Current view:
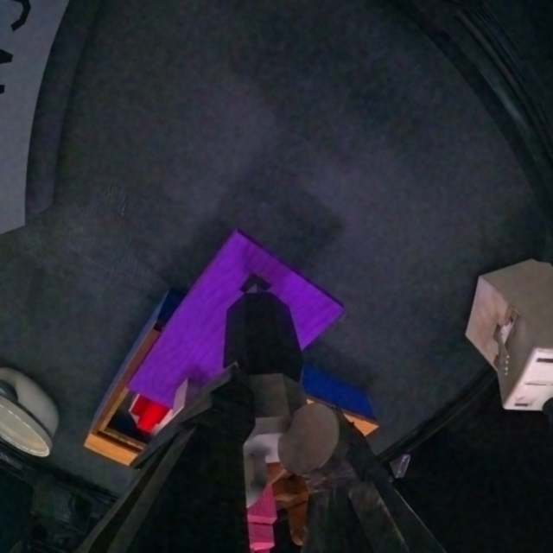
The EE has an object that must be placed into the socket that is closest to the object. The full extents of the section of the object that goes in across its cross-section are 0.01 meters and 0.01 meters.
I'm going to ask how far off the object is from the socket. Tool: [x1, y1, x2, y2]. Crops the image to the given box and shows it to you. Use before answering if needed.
[200, 250, 300, 350]
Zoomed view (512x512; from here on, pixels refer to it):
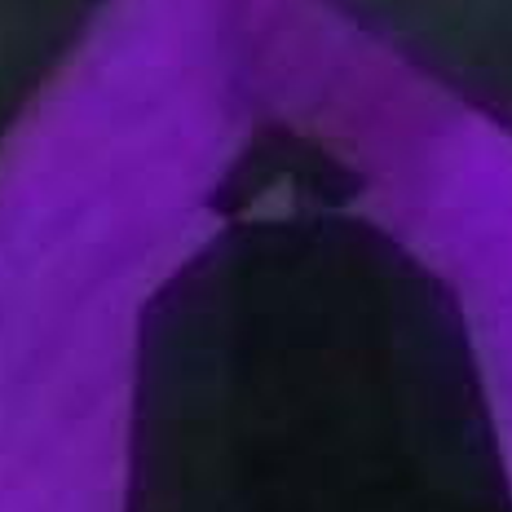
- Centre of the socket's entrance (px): [285, 192]
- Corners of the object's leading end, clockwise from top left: [228, 217], [286, 162], [346, 212], [288, 265]
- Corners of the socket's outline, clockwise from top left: [274, 117], [369, 181], [295, 263], [201, 203]
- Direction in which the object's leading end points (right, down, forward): [-0.11, -0.43, 0.90]
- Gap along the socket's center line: 1.1 mm
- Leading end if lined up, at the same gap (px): [285, 198]
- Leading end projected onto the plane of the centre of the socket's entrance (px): [287, 209]
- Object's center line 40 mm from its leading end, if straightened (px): [311, 485]
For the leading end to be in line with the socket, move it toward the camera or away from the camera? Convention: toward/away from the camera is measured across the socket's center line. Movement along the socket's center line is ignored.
Toward
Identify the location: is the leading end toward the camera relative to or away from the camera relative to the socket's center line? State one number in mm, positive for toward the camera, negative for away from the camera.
-1.9
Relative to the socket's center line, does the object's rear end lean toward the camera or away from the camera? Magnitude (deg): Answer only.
Toward, 2°
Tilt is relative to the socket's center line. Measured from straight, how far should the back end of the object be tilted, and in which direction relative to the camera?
2°, away from the camera
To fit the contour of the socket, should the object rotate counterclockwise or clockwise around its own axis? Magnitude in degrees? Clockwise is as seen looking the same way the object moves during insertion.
Counterclockwise, 6°
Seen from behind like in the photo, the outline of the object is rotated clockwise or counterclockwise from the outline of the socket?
clockwise
